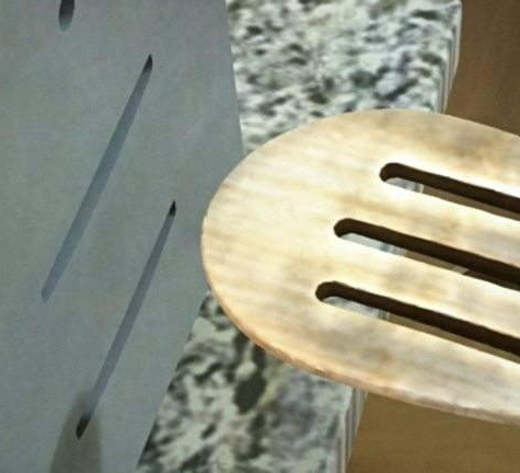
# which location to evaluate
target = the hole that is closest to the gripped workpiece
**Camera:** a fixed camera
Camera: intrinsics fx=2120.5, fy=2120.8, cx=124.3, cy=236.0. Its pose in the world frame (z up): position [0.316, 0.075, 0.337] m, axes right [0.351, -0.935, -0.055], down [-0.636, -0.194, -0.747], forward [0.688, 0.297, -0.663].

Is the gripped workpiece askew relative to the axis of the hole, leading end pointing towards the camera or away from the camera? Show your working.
If it were straight, the gripped workpiece would be seen about 75° from end-on
It's seen about 68° from end-on
Its tail end leans 75 - 68 = 7° towards the camera, so its leading end points away from the camera
Answer: Away

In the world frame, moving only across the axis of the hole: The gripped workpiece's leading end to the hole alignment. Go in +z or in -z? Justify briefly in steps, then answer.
Move down in the image ≈ 0.9 mm, along [-0.67, 0.00, -0.74]
Move away from the camera ≈ 5.0 mm, along [0.74, 0.00, -0.67]
z: 0.9 × -0.74 + 5.0 × -0.67 = -4.0 mm
Answer: -z

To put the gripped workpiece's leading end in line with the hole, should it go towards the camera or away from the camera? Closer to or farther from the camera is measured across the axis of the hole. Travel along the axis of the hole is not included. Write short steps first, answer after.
Leading end at [215, 197], hole at [100, 179]
Gap along the axis ≈ 22.9 mm
Pushed straight in, it lands at [92, 172]
Its miss has a component of 8.9 px towards the camera
Scale that way ≈ 1.77 px/mm
Offset = 8.9 / 1.77 = 5.0 mm
Answer: Away

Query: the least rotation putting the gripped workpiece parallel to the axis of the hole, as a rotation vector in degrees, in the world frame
[2, 0, 8]

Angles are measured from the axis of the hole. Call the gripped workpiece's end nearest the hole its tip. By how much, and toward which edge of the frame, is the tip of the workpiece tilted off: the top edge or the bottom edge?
4° toward the top edge

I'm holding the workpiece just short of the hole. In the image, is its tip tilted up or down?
Up

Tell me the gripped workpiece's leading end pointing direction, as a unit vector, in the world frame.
[0.14, 0.99, -0.03]
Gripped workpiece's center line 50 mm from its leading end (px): [487, 273]
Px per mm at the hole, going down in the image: 5.6
